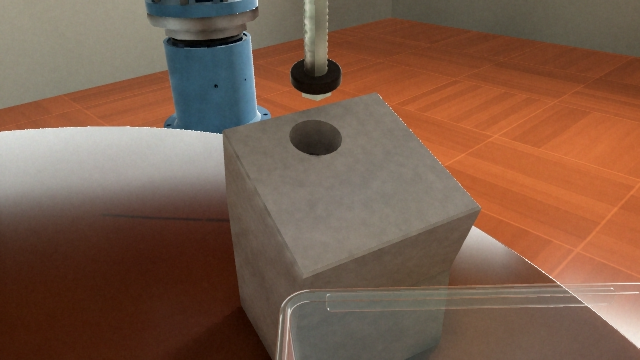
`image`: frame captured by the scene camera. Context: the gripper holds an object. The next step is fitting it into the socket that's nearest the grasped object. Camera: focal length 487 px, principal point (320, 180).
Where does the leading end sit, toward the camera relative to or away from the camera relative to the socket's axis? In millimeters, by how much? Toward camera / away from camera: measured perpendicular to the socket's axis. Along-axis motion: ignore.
6 mm away
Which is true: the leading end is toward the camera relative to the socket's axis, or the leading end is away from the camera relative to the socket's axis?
away
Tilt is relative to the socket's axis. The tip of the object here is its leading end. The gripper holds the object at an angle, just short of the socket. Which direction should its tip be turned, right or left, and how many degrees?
Left, 6 degrees
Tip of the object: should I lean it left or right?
Left.
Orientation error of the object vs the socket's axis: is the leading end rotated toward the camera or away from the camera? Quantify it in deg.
1 degree toward
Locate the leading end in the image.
(316, 91)
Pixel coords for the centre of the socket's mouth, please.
(315, 137)
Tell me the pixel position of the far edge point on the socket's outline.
(317, 119)
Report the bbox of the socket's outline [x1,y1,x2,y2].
[289, 119, 342, 155]
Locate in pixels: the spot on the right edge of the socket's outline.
(342, 140)
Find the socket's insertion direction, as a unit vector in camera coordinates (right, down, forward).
[-0.10, 0.68, 0.73]
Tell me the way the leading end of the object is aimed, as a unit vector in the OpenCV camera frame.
[0.00, 0.70, 0.72]
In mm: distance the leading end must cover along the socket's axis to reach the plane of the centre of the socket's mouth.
11 mm
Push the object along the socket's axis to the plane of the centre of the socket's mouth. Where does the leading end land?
(312, 123)
